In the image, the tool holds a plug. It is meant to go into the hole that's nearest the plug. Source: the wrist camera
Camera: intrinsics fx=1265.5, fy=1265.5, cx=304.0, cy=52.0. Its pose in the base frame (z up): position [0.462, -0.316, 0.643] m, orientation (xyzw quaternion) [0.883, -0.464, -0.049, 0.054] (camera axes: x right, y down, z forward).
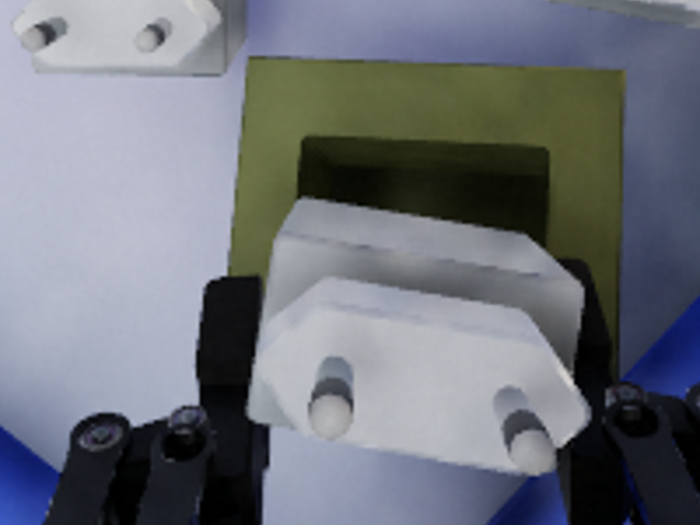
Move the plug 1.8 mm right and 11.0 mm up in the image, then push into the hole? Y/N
No. Swing the plug's rear end 7.9° left and 12.4° up in the image, pivoting on its leading end. Twist it 6.0° counterclockwise, as seen from its rear end. Then make that move, and slide it straight in.
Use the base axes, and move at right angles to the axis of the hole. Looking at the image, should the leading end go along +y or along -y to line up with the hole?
+y
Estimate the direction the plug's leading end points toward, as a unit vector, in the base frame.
[-0.13, -0.10, -0.99]
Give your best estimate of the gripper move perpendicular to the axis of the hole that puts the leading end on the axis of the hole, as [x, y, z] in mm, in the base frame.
[9.5, 4.5, -3.9]
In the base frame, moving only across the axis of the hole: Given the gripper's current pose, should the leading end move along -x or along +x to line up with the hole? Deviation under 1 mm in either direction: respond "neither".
+x
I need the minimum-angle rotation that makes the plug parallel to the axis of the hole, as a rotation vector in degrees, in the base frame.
[-14, 5, 1]
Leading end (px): (402, 287)
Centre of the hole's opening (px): (418, 222)
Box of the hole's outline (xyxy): [287, 134, 550, 317]
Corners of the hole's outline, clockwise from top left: (301, 134), (550, 146), (544, 317), (287, 298)
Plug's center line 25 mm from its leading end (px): (407, 316)
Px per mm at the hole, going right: 6.1
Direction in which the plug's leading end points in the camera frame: [0.05, 0.03, 1.00]
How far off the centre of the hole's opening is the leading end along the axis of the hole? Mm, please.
Can't tell exactly when looking along the axis: about 0 to 16 mm. A look from the side would help.
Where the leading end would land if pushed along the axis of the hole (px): (408, 291)
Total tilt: 14.8°
